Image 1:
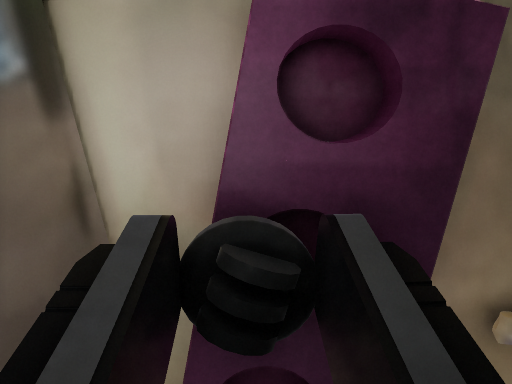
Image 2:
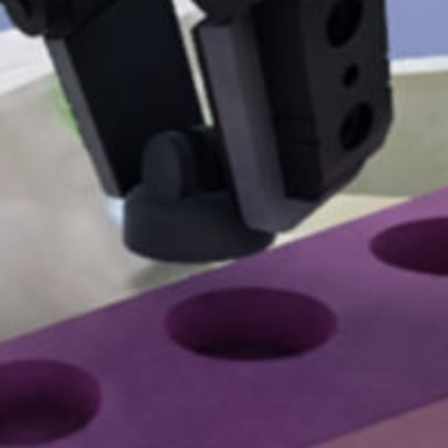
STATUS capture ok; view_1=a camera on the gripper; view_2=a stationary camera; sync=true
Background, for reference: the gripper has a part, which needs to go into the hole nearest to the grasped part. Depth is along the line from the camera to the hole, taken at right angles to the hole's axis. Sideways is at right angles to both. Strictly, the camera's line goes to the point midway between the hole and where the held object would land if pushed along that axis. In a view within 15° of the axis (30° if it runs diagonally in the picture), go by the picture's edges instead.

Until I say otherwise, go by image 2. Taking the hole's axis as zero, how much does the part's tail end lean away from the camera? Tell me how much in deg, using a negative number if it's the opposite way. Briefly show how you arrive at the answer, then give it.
If it were straight, the part would be seen about 68° from end-on
It's seen about 71° from end-on
Its tail end leans 71 - 68 = 3° away from the camera, so its leading end points toward the camera
So: 3
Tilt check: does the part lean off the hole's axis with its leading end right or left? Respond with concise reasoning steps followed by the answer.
Leading end at (195, 239)
20 mm back along its center line: (202, 131)
If it were straight, that would be at (194, 134)
The difference has a component of 8.5 px right
At about 6.32 px/mm, that's 8.5 / 6.32 = 1.3 mm
Its tail end leans asin(1.3 / 20) = 4° that way, so its leading end points left
So: left
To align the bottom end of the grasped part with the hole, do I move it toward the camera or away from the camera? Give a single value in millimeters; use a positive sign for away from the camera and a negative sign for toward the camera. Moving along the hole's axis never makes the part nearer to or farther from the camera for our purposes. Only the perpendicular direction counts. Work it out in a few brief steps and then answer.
Image 2: leading end at (195, 239), hole at (244, 321)
Image 1: leading end at (247, 272), hole at (300, 260)
Let g be the gap along the axis, d the offset away from image 2's camera, and s the offset to the right in image 2
s ≈ -8.4 mm
In image 2 it looks 16.1 mm out along the axis: 0.88 g + 0.47 d + 0.02 s = 16.1
In image 1 it looks -1.8 mm out along the axis: 0.38 g - 0.86 d - 0.34 s = -1.8
Solving: g = 12.6 mm, d = 11.0 mm
So: -11.0
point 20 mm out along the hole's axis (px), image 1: (314, 295)
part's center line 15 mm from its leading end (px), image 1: (248, 298)
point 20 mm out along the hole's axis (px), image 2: (247, 217)
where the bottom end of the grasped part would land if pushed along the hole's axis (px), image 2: (196, 298)
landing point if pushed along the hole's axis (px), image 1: (247, 253)
